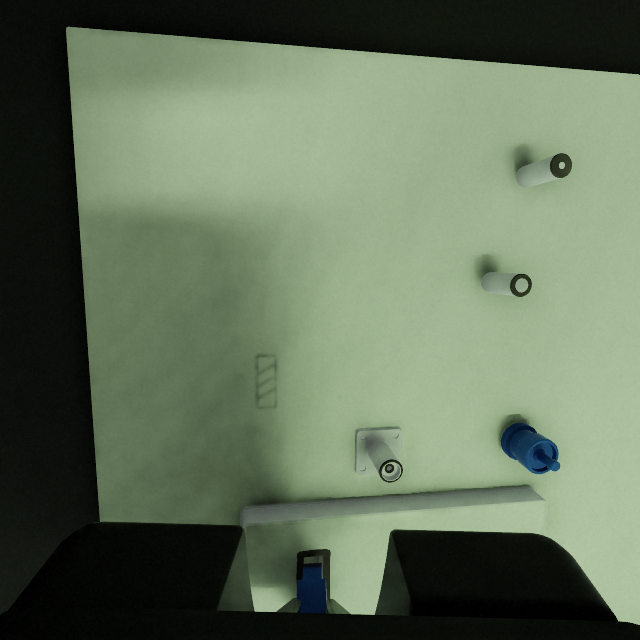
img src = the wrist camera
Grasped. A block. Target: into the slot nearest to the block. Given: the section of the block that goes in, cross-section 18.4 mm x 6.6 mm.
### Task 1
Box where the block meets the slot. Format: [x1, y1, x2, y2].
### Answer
[280, 530, 380, 630]
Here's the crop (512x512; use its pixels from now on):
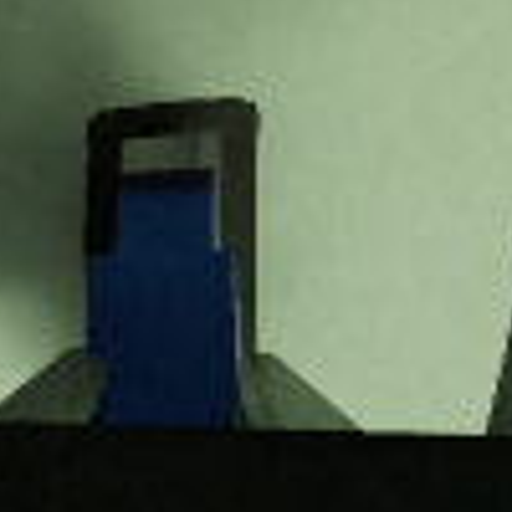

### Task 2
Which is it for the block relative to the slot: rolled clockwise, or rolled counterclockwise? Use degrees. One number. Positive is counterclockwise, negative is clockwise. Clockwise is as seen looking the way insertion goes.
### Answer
4.4

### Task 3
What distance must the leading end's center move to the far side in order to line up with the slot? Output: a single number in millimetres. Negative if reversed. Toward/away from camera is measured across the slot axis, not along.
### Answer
0.1

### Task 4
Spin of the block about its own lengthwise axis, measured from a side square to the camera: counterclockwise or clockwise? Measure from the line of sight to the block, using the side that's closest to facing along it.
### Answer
Counterclockwise

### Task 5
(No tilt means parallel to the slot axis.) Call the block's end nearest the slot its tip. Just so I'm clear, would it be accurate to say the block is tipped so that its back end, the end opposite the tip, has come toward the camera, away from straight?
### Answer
Yes

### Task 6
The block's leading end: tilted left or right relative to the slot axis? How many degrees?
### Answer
Right, 8.5°

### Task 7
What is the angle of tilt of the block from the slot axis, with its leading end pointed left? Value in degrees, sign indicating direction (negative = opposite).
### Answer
-8.5
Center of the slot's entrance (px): (171, 258)
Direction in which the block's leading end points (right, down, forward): [0.01, -0.12, 0.99]
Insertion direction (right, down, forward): [-0.14, -0.14, 0.98]
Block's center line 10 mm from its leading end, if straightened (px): (195, 407)
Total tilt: 8.9°
